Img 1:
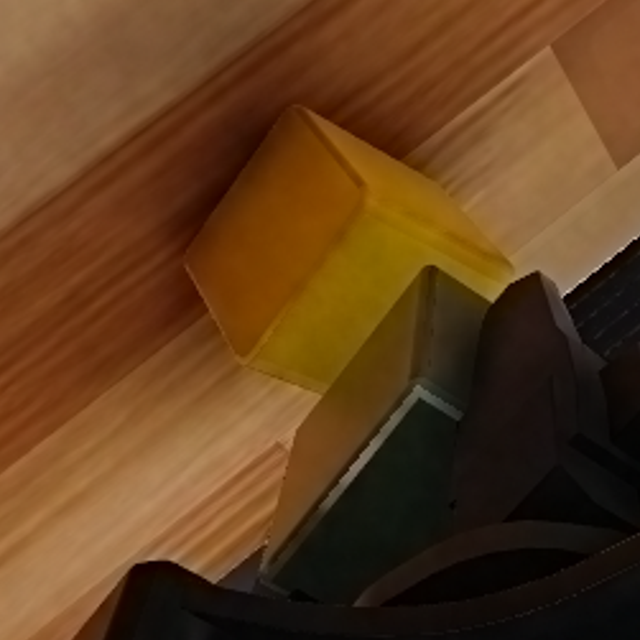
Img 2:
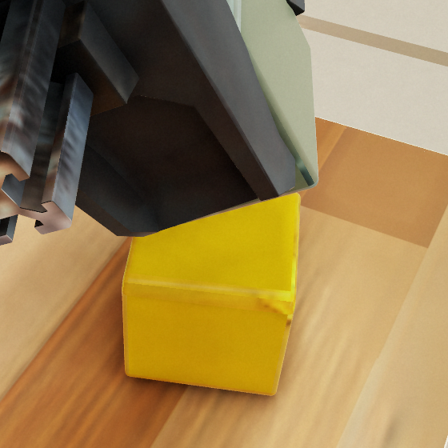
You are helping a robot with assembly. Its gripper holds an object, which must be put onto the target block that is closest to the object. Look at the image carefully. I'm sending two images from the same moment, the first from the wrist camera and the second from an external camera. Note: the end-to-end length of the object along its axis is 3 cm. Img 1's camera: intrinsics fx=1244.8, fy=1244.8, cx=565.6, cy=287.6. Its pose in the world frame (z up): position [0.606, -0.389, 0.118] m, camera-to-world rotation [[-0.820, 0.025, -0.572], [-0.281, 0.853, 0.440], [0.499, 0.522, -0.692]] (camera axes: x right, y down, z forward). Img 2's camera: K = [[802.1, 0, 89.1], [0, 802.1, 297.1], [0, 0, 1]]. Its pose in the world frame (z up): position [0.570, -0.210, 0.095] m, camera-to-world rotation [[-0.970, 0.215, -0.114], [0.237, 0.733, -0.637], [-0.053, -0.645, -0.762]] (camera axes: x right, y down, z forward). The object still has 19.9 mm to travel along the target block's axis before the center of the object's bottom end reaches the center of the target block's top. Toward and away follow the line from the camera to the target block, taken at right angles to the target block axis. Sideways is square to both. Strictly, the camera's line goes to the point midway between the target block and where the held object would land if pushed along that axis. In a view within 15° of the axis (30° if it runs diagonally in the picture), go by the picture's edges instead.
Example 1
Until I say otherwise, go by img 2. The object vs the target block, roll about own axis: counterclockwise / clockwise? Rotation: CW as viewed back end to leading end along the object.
counterclockwise
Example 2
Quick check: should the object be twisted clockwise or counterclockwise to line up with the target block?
clockwise
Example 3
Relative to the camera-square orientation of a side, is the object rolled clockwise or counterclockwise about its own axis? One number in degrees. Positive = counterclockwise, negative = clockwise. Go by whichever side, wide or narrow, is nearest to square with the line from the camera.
-24
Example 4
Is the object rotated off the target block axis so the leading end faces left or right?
right
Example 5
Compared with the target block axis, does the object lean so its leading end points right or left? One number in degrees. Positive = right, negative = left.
28
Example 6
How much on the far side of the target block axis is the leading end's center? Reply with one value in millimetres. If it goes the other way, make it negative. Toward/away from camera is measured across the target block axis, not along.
0
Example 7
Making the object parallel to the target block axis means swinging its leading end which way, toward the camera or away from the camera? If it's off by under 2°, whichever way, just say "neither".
toward
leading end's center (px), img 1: (457, 407)
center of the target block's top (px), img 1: (389, 321)
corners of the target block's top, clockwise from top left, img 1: (368, 196), (522, 278), (406, 429), (242, 369)
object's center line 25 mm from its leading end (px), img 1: (453, 525)
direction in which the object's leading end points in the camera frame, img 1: [-0.06, -0.41, 0.91]
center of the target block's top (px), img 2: (215, 233)
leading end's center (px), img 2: (227, 145)
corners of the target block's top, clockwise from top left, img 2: (145, 174), (302, 188), (297, 302), (120, 282)
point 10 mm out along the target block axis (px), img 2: (219, 191)
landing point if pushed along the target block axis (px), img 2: (218, 232)
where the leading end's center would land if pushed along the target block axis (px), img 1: (393, 321)
